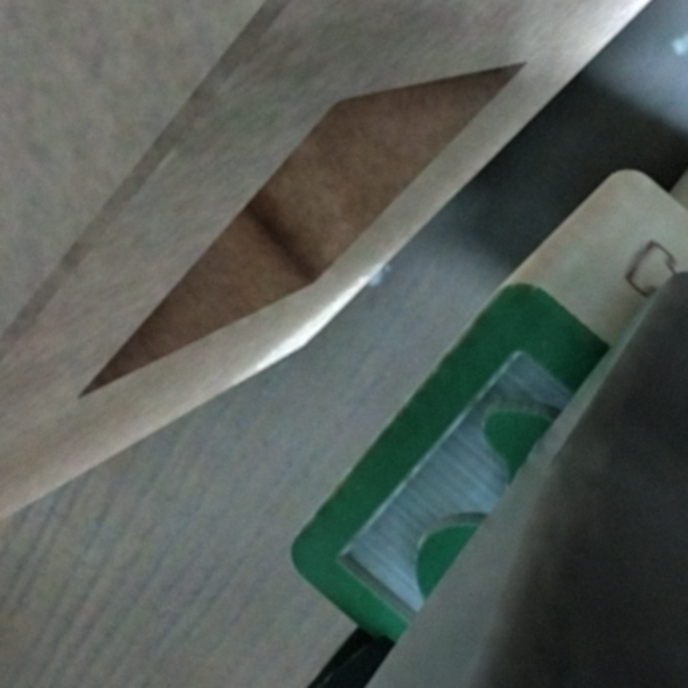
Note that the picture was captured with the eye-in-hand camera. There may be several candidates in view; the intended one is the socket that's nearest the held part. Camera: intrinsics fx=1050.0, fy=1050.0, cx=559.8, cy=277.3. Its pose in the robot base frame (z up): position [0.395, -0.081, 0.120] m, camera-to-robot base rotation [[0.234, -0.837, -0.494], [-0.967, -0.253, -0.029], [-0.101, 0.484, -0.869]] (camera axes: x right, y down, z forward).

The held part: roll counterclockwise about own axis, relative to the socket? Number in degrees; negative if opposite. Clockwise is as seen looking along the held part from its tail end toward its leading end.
1.1
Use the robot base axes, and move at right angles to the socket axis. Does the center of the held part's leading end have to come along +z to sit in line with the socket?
Yes
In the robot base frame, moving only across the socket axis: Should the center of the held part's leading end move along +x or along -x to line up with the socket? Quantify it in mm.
0.2 mm -x
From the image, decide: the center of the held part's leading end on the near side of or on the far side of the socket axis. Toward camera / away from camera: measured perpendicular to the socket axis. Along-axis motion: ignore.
Far side
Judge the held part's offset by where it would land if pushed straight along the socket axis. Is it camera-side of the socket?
No.
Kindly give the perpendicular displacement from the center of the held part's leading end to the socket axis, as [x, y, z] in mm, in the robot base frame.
[-0.2, 1.1, 2.4]
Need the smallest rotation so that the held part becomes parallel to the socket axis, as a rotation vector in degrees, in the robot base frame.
[-5, 0, -7]
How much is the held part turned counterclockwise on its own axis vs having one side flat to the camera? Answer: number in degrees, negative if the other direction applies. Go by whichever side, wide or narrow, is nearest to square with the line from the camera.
31.7
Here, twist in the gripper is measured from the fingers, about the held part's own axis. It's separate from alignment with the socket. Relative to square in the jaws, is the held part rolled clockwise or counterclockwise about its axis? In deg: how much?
0.6 degrees counterclockwise
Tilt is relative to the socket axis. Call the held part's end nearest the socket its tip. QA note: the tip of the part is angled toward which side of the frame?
Left
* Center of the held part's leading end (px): (465, 340)
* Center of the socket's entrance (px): (323, 215)
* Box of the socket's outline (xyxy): [72, 60, 530, 401]
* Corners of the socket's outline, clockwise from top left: (337, 99), (530, 60), (314, 283), (72, 401)
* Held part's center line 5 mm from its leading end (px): (514, 382)
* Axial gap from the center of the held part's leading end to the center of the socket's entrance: 14.3 mm
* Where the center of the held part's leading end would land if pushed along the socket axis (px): (345, 202)
